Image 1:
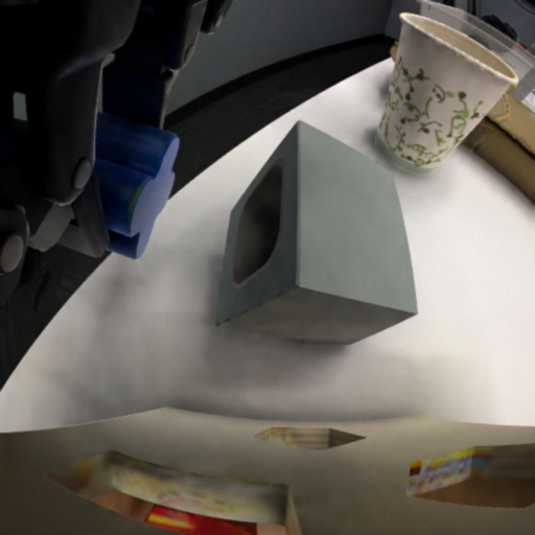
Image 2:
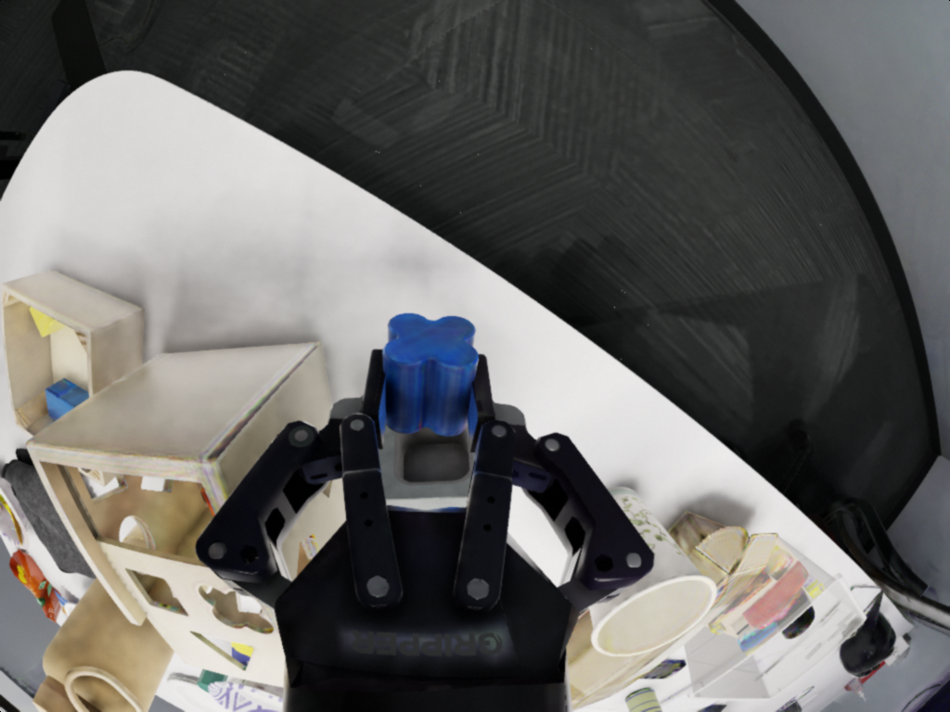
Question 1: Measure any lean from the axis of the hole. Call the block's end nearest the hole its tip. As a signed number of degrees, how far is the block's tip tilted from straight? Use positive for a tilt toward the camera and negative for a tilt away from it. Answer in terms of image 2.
+5°
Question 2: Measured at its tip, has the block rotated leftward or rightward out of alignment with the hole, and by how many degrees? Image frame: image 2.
Leftward, 9°
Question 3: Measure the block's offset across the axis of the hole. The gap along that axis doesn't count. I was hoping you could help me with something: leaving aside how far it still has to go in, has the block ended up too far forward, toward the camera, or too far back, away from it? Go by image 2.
back
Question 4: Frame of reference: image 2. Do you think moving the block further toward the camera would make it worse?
No
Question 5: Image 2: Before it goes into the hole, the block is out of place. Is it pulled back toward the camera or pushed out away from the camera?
Pushed out
